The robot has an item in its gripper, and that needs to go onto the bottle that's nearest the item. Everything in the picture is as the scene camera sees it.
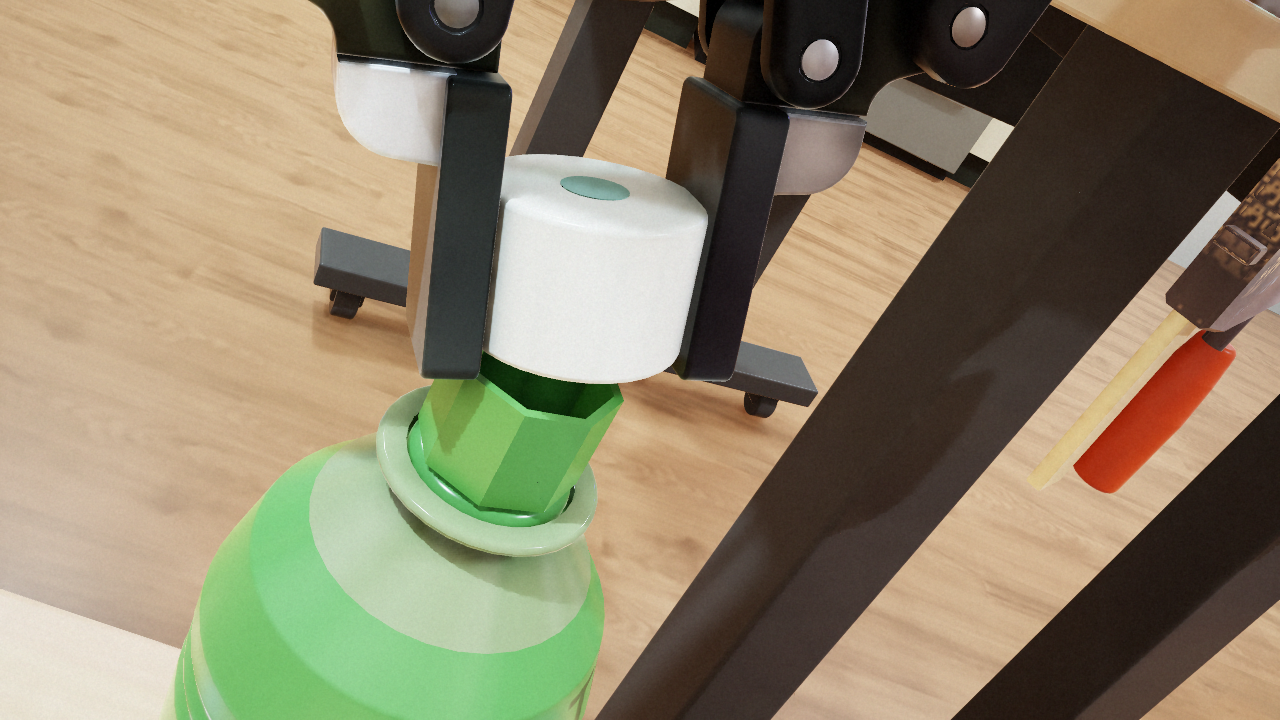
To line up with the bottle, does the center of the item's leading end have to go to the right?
No

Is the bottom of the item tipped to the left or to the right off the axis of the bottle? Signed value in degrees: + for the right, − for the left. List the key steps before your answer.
Bottom at (570, 333)
20 mm back along its center line: (594, 192)
If it were straight, that would be at (633, 212)
The difference has a component of 44.0 px to the left
At about 7.91 px/mm, that's 44.0 / 7.91 = 5.6 mm
Its top leans asin(5.6 / 20) = 16° that way, so its bottom points to the right
Answer: +16

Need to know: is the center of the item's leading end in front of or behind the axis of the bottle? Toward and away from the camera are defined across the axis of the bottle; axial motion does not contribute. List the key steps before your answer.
Bottom at (570, 333), bottle at (541, 363)
Gap along the axis ≈ 5.0 mm
Pushed straight on, it lands at (556, 360)
Its miss has a component of 9.3 px away from the viewer
Scale that way ≈ 3.99 px/mm
Offset = 9.3 / 3.99 = 2.3 mm
Answer: Behind

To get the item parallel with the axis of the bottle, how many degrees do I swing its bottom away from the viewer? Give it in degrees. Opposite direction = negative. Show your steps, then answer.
If it were straight, the item would be seen about 59° from end-on
It's seen about 65° from end-on
Its top leans 65 - 59 = 6° away from the viewer, so its bottom points toward the viewer
Answer: +6

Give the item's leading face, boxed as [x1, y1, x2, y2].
[459, 288, 678, 386]

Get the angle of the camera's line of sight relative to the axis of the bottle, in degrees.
57°
